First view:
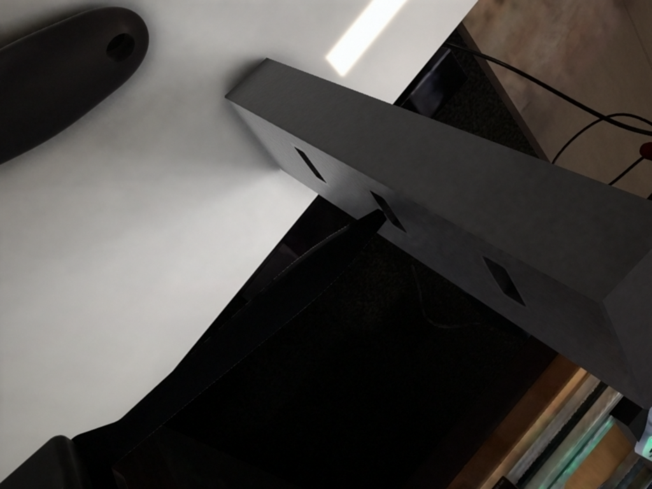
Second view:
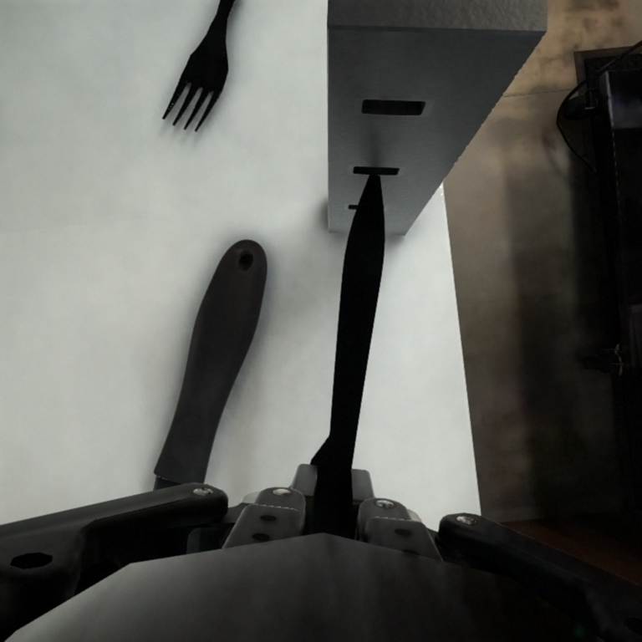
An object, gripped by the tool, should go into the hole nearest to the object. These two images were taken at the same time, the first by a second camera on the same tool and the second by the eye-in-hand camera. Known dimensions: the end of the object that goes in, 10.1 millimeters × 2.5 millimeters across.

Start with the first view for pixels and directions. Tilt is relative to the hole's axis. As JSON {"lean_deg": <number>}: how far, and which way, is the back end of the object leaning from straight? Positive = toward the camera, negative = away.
{"lean_deg": 3}

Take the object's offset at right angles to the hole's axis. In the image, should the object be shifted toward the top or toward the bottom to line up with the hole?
Toward the bottom

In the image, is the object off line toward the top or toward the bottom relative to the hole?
Toward the top

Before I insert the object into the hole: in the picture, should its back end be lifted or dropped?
Dropped
